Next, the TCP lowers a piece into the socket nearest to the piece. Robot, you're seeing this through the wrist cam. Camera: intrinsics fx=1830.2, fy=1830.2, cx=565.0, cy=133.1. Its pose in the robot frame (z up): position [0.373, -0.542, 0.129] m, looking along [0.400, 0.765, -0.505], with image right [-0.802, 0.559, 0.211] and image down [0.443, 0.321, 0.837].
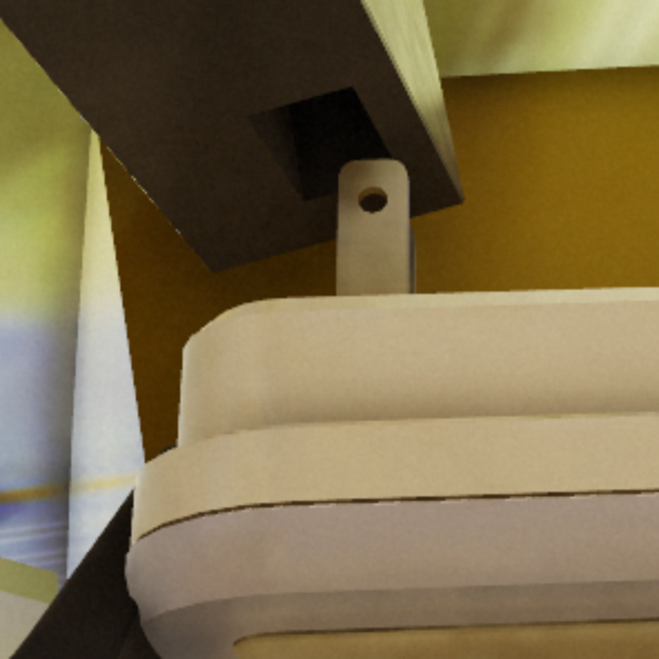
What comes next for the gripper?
Tilt the piece's tail end 10° right and 2° to the near side, pivoting on its leading end. Twist it 11° counterclockwise, as seen from its tail end. Shift the piece 4.1 mm left and 3.4 mm to the near side. Then guide it straight in.
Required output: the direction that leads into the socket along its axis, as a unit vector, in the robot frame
[0.00, 0.00, -1.00]
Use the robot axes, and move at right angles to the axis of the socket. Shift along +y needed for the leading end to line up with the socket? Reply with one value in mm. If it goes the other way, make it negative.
-5.1
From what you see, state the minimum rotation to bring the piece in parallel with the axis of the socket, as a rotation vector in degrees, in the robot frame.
[-4, -9, 0]
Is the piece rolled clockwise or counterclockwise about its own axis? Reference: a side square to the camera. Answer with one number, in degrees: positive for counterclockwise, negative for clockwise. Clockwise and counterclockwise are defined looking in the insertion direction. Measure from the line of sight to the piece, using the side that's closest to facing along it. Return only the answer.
4
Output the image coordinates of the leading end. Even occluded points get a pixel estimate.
[378, 193]
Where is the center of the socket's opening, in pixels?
[327, 146]
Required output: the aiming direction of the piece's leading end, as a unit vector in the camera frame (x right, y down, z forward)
[-0.04, -0.88, 0.48]
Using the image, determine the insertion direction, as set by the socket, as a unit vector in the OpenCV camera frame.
[-0.21, -0.84, 0.50]
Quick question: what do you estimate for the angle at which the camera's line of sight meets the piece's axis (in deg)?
63°
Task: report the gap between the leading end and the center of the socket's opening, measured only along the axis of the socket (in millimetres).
4.2 mm
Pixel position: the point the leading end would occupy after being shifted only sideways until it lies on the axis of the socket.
[333, 183]
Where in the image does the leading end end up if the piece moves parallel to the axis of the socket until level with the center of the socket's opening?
[371, 156]
